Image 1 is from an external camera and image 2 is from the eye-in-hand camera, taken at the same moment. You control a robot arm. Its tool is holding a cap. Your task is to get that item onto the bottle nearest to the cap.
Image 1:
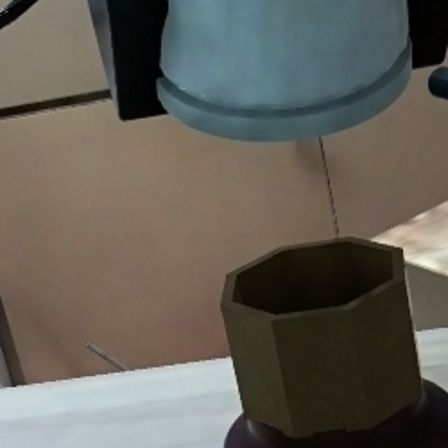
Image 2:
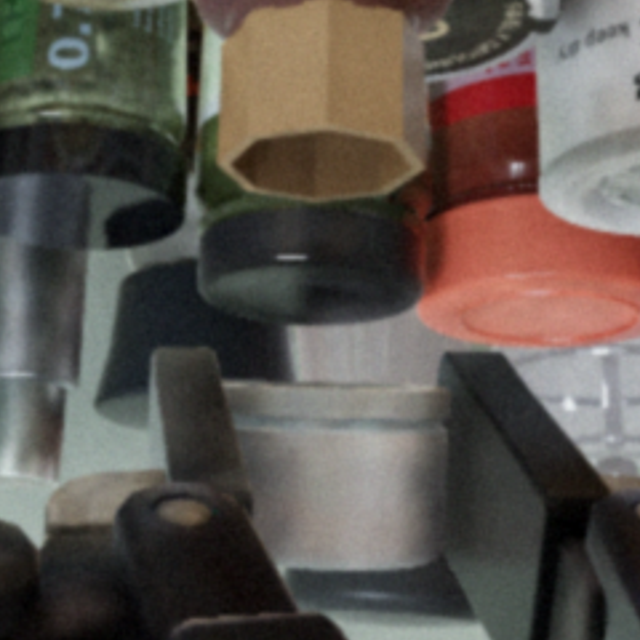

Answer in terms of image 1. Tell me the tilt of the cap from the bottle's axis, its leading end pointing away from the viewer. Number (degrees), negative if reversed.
14

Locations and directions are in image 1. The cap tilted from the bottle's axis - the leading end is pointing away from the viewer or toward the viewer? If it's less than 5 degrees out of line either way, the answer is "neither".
away

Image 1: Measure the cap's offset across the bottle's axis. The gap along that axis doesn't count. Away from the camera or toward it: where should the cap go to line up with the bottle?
Away from it

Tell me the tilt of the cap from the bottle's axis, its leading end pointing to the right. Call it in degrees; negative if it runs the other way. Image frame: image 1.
-6

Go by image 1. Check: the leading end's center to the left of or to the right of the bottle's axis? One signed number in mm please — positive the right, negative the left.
0.8
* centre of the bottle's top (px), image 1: [313, 276]
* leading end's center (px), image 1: [282, 75]
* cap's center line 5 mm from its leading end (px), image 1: [280, 37]
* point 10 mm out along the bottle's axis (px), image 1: [299, 203]
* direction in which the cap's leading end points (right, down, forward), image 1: [0.10, 0.78, 0.62]
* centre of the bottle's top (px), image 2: [320, 166]
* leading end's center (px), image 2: [318, 384]
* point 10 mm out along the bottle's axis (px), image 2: [319, 244]
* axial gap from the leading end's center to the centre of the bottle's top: 26.6 mm
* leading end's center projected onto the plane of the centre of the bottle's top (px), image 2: [321, 172]
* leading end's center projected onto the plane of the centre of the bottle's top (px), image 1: [320, 280]
